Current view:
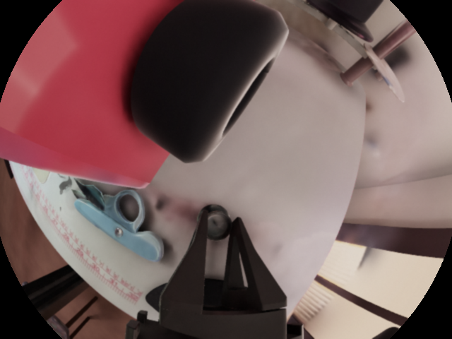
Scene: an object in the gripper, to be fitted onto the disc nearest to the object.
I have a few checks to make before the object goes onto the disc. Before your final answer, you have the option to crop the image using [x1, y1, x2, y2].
[160, 180, 260, 280]
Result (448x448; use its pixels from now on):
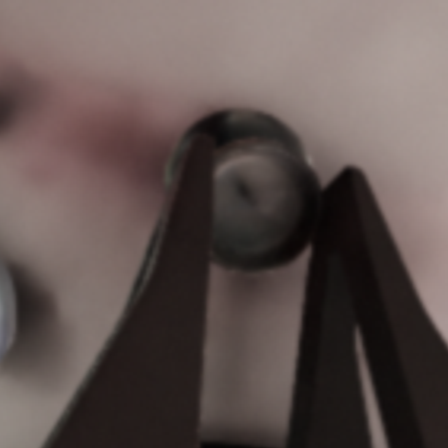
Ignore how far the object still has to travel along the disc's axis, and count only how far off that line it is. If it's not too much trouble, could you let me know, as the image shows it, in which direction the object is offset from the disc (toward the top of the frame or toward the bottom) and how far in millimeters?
Toward the bottom of the frame, 3.9 mm
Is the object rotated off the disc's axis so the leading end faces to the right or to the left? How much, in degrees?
Can't tell exactly from this view: probably between 31.0° left and 2.0° right. A closer look or another angle would help.
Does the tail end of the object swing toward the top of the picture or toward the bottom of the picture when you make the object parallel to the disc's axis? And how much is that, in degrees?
Hard to tell from this view: probably between 22.0° up and 10.0° down. A closer look or another angle would help.
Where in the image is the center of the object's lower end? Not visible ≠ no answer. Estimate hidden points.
(253, 205)
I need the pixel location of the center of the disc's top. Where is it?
(240, 183)
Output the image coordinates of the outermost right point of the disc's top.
(314, 182)
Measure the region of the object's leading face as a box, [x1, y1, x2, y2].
[184, 138, 320, 269]
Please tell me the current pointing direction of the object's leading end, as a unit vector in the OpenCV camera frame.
[-0.25, 0.09, 0.96]
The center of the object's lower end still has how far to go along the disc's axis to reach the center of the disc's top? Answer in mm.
Can't tell exactly when looking along the axis: probably 2 to 17 mm. A look from the side would help.
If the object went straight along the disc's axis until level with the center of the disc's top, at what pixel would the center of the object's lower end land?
(251, 202)
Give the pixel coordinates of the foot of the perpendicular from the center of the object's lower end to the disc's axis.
(242, 186)
